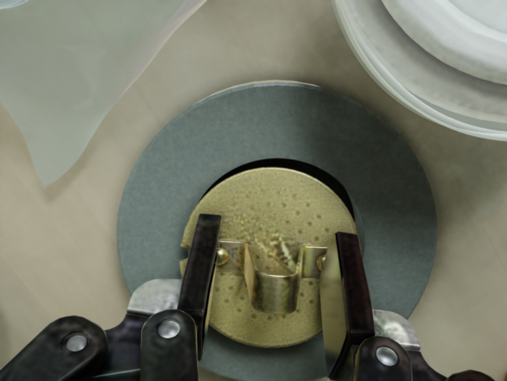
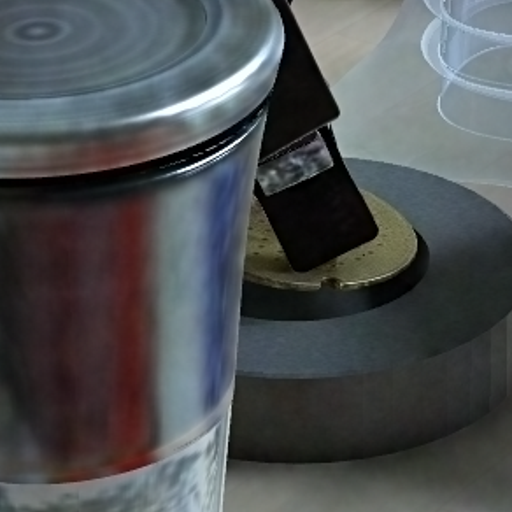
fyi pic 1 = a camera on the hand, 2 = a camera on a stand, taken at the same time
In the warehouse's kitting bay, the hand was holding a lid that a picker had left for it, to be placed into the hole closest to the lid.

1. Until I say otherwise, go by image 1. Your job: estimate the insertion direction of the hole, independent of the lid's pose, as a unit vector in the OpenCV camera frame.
[0.00, -0.25, 0.97]

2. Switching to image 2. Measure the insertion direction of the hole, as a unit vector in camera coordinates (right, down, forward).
[0.03, 0.88, 0.47]

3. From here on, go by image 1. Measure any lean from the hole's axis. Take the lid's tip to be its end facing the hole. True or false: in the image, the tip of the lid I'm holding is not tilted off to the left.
False

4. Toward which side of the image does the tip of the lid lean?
Left

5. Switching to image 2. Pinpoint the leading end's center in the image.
(291, 234)

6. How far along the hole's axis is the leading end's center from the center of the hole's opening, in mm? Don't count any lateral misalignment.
5.6 mm

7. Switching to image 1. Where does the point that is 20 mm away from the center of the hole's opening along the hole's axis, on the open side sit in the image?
(279, 271)

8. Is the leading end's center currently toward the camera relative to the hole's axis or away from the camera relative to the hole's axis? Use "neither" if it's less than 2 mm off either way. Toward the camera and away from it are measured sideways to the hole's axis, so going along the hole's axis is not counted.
neither

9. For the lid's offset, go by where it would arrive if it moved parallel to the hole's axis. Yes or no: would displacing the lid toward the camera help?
Yes

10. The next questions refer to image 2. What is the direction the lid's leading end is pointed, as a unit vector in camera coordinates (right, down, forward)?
[-0.14, 0.89, 0.44]

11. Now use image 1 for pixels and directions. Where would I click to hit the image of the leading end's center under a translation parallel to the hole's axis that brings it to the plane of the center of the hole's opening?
(270, 251)

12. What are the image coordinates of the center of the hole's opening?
(276, 246)

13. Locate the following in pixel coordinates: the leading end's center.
(271, 257)

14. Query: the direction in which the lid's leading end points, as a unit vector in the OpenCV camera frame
[-0.03, -0.09, 1.00]

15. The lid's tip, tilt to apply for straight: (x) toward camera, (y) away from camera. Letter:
x

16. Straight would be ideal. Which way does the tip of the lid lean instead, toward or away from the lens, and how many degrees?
Away from the lens, 9°

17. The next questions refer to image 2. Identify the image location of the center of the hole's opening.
(301, 257)

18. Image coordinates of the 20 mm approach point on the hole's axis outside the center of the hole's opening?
(299, 181)

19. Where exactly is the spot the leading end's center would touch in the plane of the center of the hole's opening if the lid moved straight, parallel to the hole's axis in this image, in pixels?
(291, 255)
